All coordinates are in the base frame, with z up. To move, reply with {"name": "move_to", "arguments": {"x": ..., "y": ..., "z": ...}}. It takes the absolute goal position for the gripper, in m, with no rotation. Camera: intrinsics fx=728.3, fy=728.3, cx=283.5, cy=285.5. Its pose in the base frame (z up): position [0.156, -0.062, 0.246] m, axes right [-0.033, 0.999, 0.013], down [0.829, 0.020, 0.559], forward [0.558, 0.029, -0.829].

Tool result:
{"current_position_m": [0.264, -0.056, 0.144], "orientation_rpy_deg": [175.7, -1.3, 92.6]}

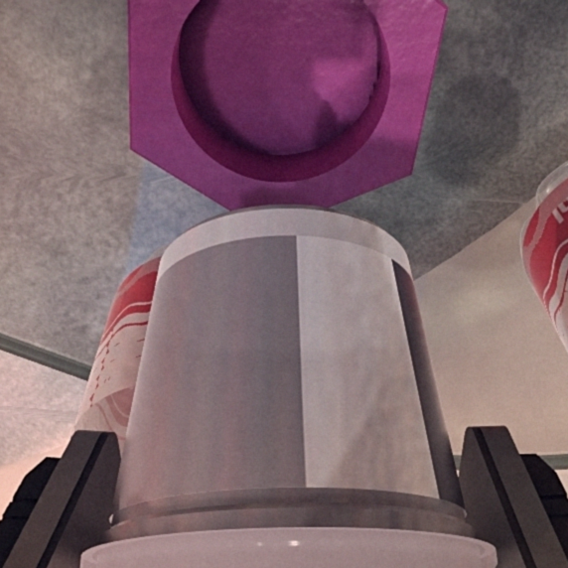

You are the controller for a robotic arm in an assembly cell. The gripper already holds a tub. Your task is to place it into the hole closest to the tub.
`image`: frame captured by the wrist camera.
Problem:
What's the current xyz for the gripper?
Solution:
[0.264, -0.056, 0.144]

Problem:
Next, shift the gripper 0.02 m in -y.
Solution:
{"name": "move_to", "arguments": {"x": 0.264, "y": -0.076, "z": 0.144}}
